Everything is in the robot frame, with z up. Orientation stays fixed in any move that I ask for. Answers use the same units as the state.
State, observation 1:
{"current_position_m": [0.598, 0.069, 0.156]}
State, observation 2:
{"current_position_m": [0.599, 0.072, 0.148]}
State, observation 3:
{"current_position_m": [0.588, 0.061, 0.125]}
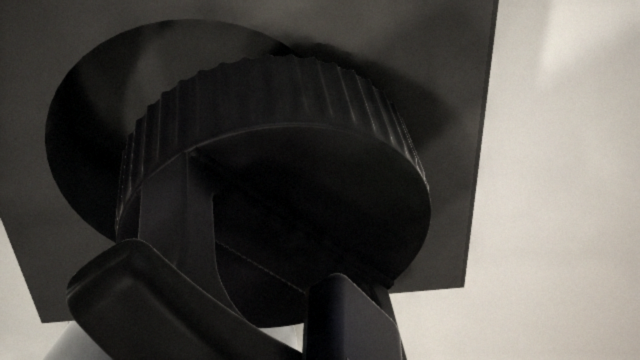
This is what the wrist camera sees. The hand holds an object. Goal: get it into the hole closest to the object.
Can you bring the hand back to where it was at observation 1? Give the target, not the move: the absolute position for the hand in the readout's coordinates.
[0.598, 0.069, 0.156]

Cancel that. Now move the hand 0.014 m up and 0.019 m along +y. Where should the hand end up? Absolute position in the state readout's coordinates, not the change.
[0.588, 0.080, 0.139]
